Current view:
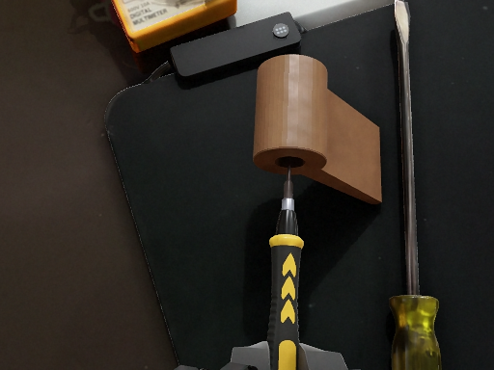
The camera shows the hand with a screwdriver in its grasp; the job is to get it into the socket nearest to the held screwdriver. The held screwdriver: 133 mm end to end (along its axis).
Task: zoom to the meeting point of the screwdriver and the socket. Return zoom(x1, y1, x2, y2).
zoom(250, 130, 350, 230)
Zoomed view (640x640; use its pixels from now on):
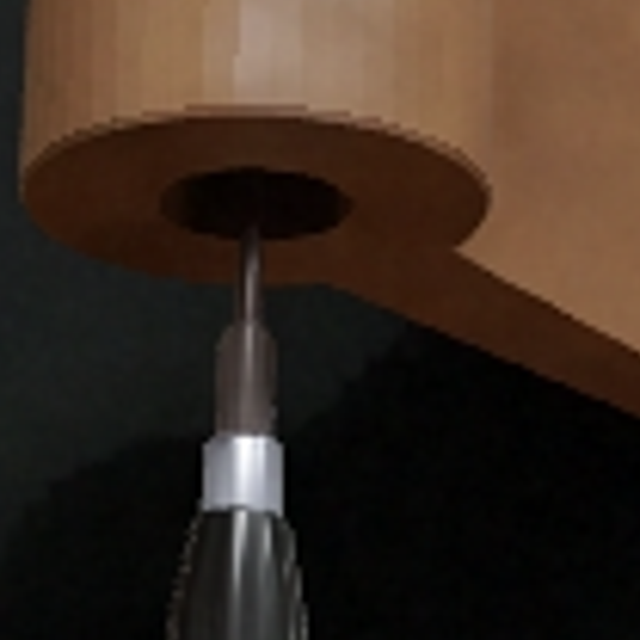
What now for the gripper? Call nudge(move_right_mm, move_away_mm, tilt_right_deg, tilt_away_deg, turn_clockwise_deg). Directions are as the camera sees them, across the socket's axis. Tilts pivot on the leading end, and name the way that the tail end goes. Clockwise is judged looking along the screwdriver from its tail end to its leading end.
nudge(0.2, -2.2, 0, -1, 0)
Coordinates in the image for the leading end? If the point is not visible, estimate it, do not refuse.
(251, 219)
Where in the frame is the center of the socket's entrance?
(254, 205)
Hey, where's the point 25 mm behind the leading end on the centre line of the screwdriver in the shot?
(239, 562)
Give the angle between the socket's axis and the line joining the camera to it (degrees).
69°
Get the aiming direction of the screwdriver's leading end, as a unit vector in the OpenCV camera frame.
[0.06, -0.95, 0.31]
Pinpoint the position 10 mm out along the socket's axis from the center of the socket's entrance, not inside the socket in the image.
(250, 340)
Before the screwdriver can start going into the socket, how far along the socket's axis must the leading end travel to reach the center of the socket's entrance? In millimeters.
0.2 mm
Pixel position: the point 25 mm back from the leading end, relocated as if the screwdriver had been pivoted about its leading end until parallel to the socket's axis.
(242, 561)
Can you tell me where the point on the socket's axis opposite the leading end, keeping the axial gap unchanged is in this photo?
(254, 208)
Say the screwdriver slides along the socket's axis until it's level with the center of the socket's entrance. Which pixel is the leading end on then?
(251, 216)
